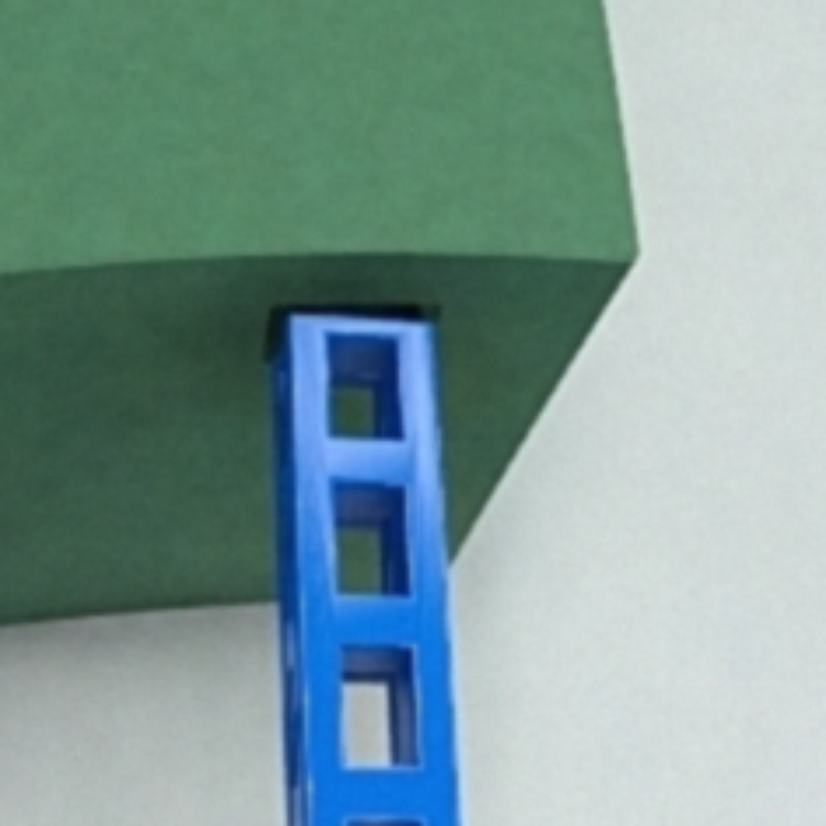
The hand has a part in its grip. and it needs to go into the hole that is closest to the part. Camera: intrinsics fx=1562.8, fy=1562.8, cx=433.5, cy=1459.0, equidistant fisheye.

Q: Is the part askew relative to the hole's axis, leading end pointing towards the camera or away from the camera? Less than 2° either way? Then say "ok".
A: Away

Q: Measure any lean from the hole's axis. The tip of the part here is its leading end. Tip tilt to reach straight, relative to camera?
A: 4.9° toward the camera.

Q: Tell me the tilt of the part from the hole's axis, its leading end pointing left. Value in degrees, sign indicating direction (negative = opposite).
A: -1.5

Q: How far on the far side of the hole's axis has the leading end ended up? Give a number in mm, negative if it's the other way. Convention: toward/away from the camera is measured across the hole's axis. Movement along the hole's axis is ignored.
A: -6.2

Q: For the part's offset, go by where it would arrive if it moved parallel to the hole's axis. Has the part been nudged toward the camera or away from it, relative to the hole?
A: Toward it

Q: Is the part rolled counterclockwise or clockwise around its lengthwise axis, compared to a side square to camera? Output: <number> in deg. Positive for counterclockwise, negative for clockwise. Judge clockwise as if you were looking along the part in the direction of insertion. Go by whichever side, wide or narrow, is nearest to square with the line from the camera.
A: -11.8
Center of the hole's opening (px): (349, 334)
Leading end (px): (350, 342)
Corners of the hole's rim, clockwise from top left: (270, 305), (444, 303), (421, 361), (261, 364)
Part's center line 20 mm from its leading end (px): (361, 595)
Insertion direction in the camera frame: [-0.07, -0.96, -0.25]
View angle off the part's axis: 58.7°
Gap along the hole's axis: 3.9 mm
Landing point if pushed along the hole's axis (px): (346, 296)
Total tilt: 5.1°
